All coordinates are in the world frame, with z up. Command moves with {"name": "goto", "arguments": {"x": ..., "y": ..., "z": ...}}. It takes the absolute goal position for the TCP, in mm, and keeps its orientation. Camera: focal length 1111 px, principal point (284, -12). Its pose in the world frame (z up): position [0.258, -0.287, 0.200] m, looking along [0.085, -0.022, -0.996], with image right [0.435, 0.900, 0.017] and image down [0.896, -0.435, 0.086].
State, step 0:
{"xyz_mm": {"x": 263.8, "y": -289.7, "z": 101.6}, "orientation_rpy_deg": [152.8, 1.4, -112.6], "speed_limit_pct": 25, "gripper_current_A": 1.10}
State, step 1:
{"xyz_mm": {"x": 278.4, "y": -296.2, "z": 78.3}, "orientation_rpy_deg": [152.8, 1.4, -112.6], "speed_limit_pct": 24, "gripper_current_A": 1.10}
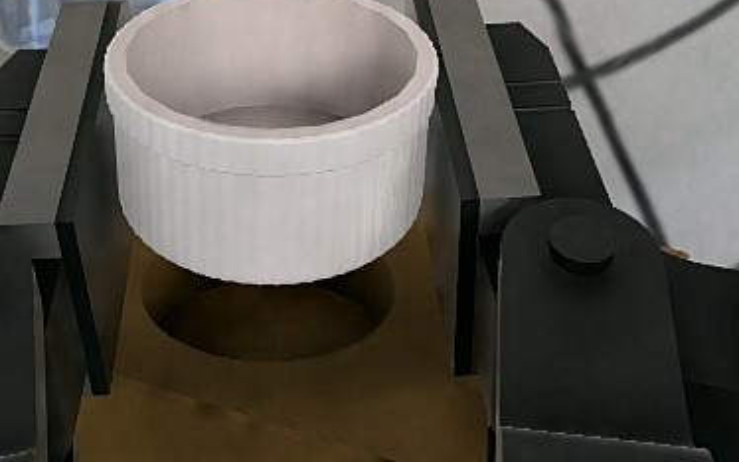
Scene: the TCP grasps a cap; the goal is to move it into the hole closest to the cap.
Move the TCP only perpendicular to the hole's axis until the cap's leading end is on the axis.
{"name": "goto", "arguments": {"x": 274.5, "y": -294.5, "z": 59.6}}

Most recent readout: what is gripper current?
1.10 A
